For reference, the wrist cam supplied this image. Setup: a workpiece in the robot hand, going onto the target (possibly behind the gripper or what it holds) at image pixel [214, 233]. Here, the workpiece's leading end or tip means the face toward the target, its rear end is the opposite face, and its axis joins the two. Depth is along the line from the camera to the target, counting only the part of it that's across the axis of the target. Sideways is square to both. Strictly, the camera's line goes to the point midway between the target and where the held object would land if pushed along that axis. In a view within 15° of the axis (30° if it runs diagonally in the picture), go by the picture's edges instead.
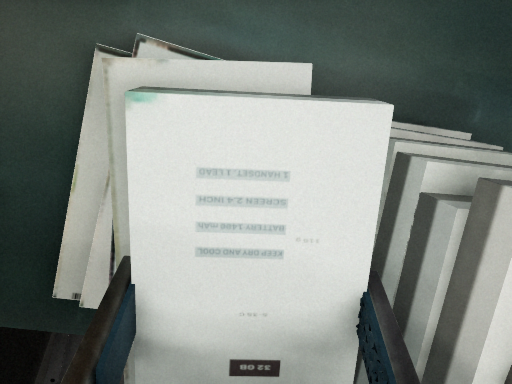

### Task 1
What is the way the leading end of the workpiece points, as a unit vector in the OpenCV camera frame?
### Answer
[-0.04, -0.30, 0.95]
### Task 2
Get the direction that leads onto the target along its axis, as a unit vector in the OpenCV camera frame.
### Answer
[-0.25, -0.27, 0.93]
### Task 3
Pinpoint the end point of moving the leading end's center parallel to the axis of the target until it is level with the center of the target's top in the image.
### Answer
[238, 254]
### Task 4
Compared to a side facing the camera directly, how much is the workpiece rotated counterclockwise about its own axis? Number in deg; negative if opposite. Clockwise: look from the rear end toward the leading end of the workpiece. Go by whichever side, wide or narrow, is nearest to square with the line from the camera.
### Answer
-5
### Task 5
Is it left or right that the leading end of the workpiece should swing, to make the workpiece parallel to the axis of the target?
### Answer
Left
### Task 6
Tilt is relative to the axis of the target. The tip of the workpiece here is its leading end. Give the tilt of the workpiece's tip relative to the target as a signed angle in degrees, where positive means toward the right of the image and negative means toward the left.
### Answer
+12°
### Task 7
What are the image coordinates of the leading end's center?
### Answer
[248, 274]
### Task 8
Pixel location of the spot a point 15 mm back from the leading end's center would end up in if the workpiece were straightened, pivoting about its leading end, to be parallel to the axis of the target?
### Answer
[257, 290]
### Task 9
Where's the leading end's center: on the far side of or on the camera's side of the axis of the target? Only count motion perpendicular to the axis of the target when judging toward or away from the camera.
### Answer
Far side
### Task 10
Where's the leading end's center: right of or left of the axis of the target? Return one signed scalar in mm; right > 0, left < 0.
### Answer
+6
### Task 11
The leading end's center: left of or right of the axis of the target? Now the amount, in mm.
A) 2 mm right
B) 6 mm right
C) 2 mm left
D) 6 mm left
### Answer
B
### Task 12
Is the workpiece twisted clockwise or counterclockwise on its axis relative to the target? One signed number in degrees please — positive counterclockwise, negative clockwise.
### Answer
-1
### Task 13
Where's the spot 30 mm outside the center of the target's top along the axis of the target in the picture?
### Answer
[226, 261]
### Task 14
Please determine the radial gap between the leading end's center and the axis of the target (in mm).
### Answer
16
